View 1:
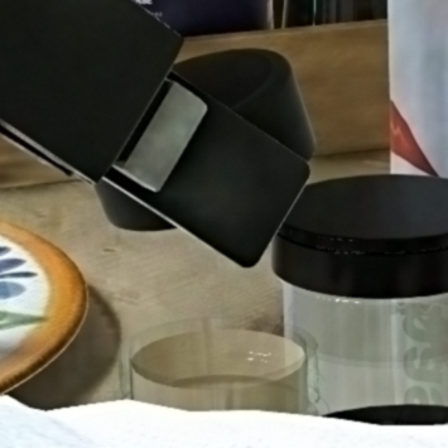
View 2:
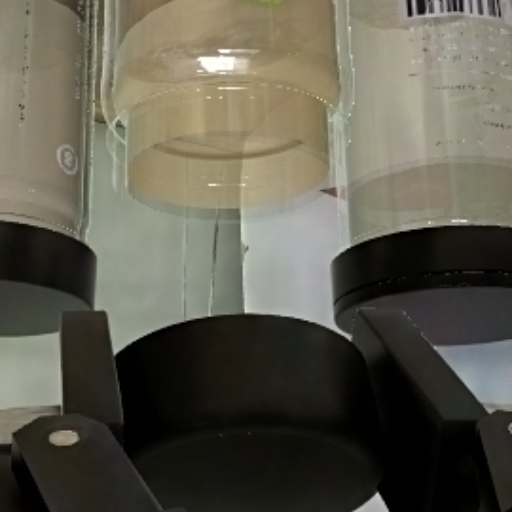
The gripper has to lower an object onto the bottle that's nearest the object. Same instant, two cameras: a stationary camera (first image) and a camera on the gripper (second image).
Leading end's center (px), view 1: (210, 177)
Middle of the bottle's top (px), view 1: (217, 348)
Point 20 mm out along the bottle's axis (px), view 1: (213, 246)
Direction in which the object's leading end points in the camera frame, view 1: [0.33, 0.87, 0.36]
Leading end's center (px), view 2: (230, 385)
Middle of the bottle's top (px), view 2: (227, 184)
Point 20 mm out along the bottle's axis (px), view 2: (229, 302)
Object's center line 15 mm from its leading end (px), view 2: (240, 477)
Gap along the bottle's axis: 33.1 mm
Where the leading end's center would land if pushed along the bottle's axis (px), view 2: (227, 183)
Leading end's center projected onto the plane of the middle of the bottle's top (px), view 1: (217, 348)

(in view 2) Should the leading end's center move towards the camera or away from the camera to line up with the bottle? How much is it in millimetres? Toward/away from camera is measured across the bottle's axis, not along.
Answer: Away, 0.2 mm

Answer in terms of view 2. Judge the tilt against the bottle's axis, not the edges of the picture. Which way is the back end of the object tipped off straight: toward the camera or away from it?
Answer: The back end is tipped toward the camera.
